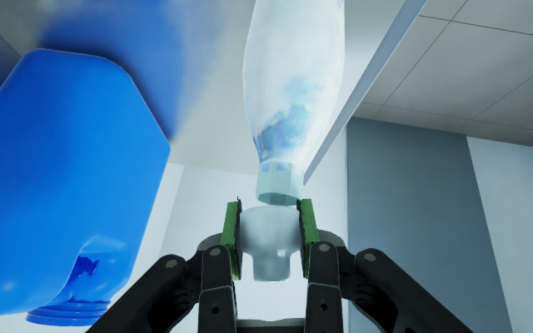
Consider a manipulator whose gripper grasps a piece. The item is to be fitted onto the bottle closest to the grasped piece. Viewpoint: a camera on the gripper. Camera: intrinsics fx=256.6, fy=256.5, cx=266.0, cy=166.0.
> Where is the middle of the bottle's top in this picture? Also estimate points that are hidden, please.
[278, 200]

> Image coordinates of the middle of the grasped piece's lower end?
[269, 213]

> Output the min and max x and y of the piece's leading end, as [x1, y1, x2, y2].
[239, 204, 299, 220]

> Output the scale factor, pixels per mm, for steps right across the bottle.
1.7

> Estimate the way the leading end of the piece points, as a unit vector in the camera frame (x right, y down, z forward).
[-0.03, -0.91, 0.42]

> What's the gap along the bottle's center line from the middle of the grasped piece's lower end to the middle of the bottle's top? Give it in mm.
9 mm

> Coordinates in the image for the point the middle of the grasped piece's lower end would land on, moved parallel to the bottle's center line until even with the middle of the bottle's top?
[271, 197]

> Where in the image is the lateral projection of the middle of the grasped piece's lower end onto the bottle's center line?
[276, 215]

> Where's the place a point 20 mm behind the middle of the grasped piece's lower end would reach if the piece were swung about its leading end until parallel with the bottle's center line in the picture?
[265, 249]

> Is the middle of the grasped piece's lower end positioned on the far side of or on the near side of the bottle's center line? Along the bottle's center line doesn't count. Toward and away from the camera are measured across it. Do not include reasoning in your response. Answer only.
Near side

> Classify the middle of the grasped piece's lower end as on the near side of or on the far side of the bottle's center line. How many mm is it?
Near side, 3 mm

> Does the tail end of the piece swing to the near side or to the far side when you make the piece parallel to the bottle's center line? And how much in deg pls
Far side, 0.2°

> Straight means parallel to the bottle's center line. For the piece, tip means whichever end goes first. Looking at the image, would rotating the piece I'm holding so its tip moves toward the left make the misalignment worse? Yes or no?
Yes
